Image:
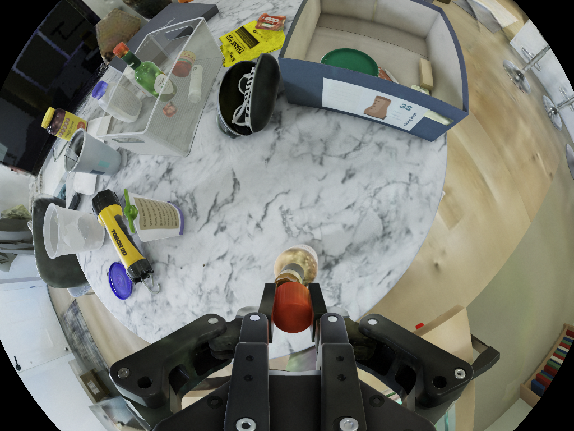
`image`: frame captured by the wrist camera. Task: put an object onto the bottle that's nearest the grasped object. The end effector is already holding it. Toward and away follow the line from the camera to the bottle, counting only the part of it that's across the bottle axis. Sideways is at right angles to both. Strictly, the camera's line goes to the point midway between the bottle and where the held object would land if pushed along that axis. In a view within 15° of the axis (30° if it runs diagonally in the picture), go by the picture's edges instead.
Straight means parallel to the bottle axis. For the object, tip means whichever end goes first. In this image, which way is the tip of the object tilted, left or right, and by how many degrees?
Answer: Left, 10 degrees
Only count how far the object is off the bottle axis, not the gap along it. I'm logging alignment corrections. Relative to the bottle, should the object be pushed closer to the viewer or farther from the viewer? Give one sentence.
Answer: It should be pushed farther from the viewer.
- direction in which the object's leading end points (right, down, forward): [0.03, -0.17, 0.98]
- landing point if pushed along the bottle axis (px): [294, 290]
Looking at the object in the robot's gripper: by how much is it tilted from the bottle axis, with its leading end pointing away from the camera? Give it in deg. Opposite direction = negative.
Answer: -11
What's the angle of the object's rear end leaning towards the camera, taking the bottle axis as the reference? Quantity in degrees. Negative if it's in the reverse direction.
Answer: -11
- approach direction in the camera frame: [0.13, 0.07, 0.99]
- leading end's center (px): [292, 297]
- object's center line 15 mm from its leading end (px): [292, 310]
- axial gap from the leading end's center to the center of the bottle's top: 16.2 mm
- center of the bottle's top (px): [285, 290]
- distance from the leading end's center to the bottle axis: 7.1 mm
